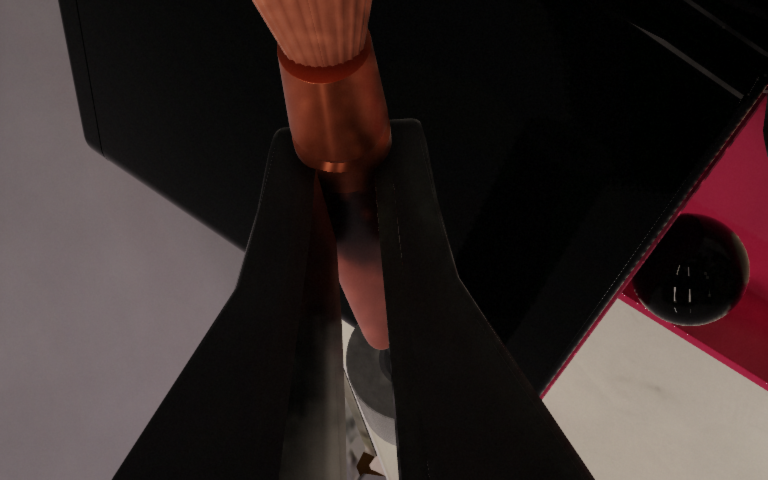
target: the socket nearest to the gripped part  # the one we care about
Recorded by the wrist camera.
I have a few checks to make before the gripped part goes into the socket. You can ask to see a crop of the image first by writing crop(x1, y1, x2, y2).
crop(320, 250, 510, 440)
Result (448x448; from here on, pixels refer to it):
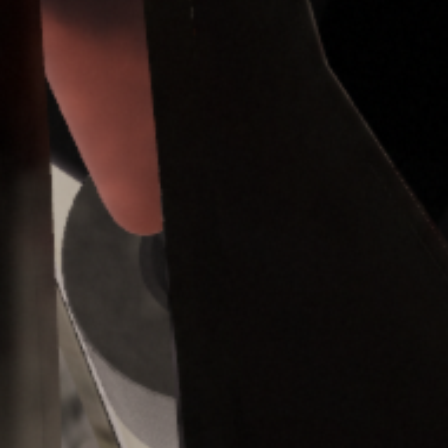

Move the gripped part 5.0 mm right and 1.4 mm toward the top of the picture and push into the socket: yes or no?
No. Tilt the gripped part's back end 5 degrees toward the bottom of the picture, pivoting on its leading end. Then make that move, and push it straight in.
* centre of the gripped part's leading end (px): [146, 204]
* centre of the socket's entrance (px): [208, 254]
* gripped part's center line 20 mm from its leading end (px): [130, 120]
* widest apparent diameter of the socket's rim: 116 px
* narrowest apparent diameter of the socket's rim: 113 px
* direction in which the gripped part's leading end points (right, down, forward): [0.06, 0.42, 0.90]

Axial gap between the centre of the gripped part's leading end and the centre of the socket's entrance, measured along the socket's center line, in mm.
Hard to tell from nearly end-on: about 16 to 37 mm. A look from the side would help.
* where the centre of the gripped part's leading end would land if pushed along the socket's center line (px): [157, 269]
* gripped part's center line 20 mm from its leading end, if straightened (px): [135, 143]
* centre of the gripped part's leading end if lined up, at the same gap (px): [205, 187]
